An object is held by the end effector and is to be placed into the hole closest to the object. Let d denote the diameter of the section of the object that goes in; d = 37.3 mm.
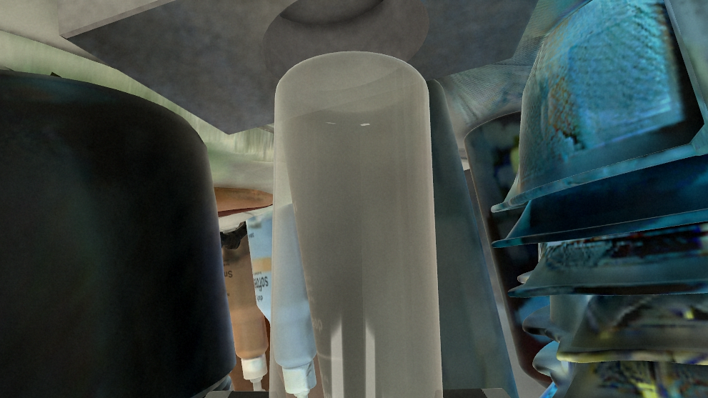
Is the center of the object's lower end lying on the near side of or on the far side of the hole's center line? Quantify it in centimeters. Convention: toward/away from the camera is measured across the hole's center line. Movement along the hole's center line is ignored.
Far side, 0.58 cm

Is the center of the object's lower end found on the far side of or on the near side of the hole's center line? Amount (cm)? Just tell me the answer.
Far side, 0.58 cm

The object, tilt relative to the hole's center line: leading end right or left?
Right
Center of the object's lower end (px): (351, 87)
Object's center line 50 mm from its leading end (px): (355, 292)
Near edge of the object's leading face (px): (343, 45)
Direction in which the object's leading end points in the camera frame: [-0.02, -0.99, 0.15]
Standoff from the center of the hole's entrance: 0.71 cm
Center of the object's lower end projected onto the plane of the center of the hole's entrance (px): (346, 61)
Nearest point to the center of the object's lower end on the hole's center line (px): (351, 75)
